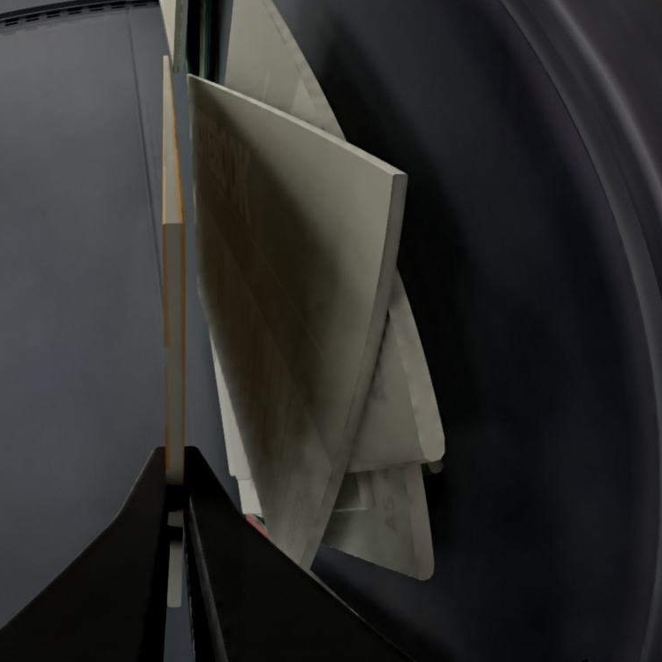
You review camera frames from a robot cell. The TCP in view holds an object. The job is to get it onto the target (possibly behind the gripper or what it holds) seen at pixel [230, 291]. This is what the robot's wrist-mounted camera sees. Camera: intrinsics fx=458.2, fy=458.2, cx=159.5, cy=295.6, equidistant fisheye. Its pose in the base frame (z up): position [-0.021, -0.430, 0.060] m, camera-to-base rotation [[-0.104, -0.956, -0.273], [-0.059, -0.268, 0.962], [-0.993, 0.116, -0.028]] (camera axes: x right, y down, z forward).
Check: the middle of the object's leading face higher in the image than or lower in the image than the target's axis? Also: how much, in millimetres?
10 mm higher
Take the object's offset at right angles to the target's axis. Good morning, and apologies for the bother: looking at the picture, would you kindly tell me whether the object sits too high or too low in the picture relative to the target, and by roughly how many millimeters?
Too high, by 10 mm
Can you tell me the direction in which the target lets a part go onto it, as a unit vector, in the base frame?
[0.00, 0.00, -1.00]
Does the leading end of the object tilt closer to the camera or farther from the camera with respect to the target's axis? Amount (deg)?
3 degrees closer
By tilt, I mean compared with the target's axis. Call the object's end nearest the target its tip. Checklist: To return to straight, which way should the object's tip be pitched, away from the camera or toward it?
The tip should be pitched 3° away from the camera.
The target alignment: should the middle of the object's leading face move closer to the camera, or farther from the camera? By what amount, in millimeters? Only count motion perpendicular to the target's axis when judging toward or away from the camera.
6 mm farther
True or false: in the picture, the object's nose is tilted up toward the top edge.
False
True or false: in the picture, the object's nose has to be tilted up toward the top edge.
True
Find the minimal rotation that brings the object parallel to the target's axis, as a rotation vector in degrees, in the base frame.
[4, -4, 0]
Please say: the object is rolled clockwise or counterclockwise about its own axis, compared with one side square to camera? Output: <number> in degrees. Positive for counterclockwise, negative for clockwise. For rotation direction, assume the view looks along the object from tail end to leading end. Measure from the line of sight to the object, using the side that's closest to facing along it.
-32
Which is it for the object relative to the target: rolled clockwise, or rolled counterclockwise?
clockwise
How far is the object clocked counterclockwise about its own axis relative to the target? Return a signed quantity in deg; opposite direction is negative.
-4
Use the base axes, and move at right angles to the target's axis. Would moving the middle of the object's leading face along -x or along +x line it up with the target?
-x
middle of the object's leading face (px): [175, 271]
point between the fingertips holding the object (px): [175, 465]
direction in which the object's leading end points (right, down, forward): [1.00, -0.02, -0.02]
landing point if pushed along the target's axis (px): [230, 265]
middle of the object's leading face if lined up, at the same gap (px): [177, 297]
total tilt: 6 degrees
